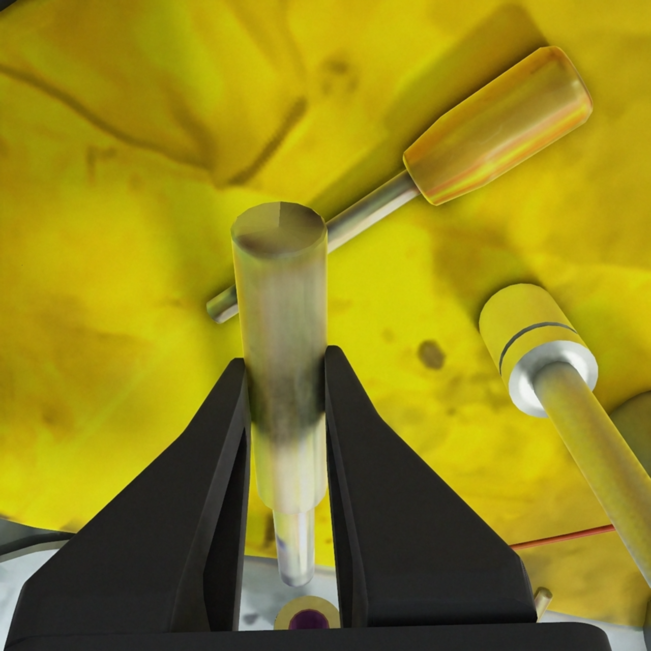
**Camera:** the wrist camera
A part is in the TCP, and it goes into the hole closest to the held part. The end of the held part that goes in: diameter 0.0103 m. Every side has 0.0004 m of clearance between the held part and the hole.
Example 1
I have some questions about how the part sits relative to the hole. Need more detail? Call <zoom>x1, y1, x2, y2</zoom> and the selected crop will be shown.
<zoom>210, 431, 430, 651</zoom>
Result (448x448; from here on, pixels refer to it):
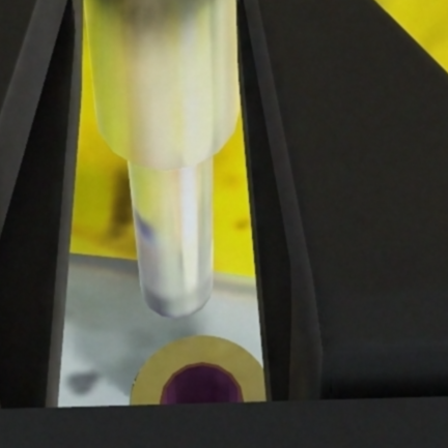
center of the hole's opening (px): [201, 402]
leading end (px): [176, 287]
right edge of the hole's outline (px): [240, 400]
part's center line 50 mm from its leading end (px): [165, 62]
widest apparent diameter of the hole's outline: 77 px
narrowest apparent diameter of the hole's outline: 73 px
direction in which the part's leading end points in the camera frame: [0.00, 0.74, 0.67]
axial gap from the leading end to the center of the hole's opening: 22 mm
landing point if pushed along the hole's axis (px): [179, 363]
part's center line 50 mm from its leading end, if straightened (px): [169, 70]

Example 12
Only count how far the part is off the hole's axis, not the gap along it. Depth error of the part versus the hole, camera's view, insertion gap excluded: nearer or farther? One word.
farther

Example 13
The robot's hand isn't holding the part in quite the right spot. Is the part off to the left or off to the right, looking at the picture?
It's off to the left.

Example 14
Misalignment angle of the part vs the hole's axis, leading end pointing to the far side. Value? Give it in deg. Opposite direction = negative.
-1

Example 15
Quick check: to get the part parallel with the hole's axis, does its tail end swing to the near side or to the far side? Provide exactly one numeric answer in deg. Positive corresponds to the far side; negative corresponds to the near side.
-1

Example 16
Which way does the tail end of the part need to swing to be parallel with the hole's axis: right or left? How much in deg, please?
right, 1°
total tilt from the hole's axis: 1°
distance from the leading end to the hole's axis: 7 mm
